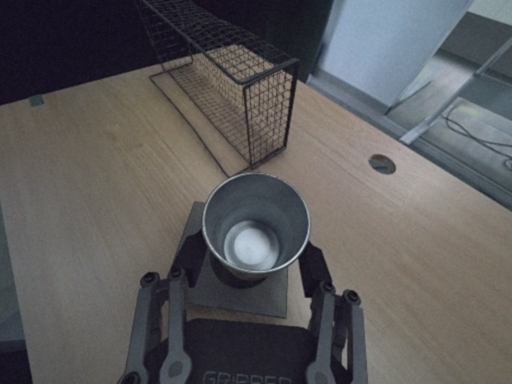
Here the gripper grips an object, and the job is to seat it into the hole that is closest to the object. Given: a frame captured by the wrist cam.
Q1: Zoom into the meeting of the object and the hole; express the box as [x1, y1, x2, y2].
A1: [190, 180, 340, 330]
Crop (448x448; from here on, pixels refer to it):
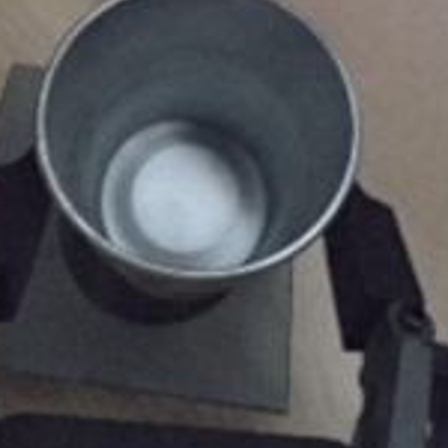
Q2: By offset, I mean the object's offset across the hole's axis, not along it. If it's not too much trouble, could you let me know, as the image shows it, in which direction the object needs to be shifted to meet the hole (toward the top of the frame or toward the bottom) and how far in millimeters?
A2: Toward the bottom of the frame, 5.3 mm
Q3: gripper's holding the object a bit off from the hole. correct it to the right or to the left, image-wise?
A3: to the left
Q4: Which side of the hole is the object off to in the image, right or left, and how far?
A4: Right, 9.5 mm
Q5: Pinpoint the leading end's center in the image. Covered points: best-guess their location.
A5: (185, 198)
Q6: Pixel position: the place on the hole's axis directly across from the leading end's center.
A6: (158, 212)
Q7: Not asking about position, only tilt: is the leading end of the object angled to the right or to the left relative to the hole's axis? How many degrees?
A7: 0°
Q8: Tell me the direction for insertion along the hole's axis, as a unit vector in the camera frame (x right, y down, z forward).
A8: [-0.06, 0.52, 0.85]
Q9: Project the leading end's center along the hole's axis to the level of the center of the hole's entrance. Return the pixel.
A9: (184, 199)
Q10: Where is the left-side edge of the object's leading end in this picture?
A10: (91, 196)
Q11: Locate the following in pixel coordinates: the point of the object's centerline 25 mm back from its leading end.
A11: (188, 178)
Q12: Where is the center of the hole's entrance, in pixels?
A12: (158, 214)
